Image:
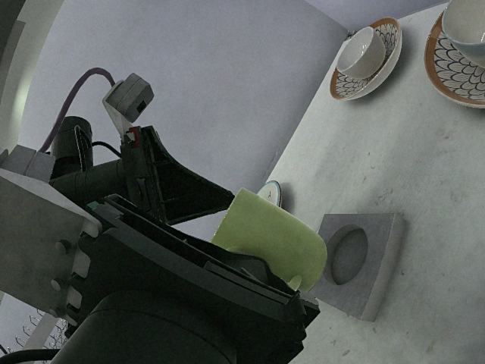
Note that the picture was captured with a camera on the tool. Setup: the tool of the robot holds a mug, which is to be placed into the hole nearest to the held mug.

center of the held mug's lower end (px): (311, 270)
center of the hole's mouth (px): (343, 254)
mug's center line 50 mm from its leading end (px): (268, 249)
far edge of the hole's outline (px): (325, 248)
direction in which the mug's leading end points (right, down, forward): [0.88, 0.48, -0.05]
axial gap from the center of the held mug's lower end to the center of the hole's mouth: 42 mm
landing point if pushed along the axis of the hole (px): (339, 280)
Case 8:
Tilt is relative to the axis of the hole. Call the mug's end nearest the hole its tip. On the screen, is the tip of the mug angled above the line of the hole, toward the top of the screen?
No
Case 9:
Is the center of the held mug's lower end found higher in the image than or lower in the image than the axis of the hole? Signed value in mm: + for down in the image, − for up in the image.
+29
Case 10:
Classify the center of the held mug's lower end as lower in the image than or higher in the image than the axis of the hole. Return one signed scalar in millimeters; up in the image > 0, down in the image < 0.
-29
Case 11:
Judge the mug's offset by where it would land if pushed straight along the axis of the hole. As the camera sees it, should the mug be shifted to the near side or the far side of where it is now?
the far side
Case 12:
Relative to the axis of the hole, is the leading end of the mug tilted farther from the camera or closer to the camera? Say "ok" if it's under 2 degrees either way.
closer
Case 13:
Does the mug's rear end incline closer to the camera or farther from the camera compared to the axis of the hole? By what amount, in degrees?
farther, 15 degrees
